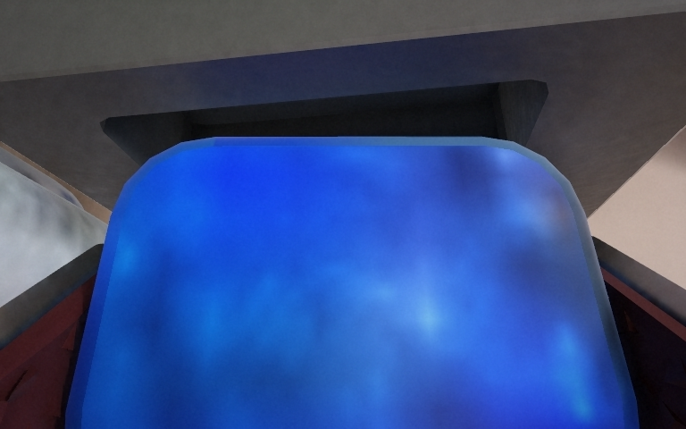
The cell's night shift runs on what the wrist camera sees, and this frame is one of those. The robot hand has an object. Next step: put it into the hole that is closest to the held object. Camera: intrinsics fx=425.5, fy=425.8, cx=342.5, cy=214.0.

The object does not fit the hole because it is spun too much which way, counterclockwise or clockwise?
clockwise
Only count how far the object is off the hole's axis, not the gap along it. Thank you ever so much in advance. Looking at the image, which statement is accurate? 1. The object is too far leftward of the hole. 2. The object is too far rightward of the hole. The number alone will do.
2
